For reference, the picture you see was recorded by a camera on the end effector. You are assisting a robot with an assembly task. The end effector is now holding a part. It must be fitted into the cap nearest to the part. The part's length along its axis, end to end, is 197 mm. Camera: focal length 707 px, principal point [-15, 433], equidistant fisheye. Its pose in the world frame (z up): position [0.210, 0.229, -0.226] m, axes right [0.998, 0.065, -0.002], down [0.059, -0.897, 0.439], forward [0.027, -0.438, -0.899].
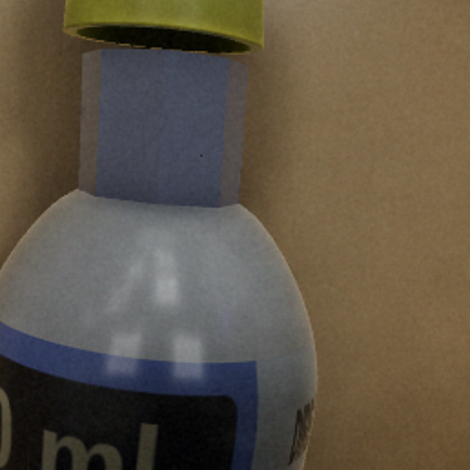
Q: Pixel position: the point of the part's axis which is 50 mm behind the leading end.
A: [147, 333]
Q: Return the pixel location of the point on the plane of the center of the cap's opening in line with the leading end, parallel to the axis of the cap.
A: [166, 40]
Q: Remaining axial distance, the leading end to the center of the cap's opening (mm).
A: 3.1 mm
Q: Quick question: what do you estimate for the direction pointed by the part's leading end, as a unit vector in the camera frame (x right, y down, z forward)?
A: [0.01, -0.90, -0.43]
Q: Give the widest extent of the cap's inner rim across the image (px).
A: 176 px
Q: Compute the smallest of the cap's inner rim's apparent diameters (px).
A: 20 px
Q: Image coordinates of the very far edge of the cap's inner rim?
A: [162, 48]
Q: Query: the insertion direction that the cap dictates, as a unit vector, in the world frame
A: [-0.03, 1.00, 0.00]
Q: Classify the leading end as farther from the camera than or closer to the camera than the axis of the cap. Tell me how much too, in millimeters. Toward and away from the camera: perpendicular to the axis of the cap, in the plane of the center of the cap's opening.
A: Can't tell exactly from this view: probably between 7.0 mm closer and 4.0 mm farther. I'd look again from closer, or from another side.
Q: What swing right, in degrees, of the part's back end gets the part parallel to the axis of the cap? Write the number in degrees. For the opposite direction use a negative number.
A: -1
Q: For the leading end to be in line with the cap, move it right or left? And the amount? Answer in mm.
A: left, 0.5 mm
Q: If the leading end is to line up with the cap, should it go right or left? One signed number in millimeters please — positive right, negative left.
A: -0.5
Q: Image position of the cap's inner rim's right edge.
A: [251, 50]
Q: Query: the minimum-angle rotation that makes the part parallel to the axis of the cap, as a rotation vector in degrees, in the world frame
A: [0, 0, -1]
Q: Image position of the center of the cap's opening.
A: [163, 39]
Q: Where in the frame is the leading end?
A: [165, 57]
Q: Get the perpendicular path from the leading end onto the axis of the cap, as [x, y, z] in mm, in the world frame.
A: [-0.8, 0.0, 1.4]
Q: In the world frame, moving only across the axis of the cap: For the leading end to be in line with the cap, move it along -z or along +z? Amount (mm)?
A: +z, 1.4 mm
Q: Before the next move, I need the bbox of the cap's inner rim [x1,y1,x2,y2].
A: [75, 25, 251, 52]
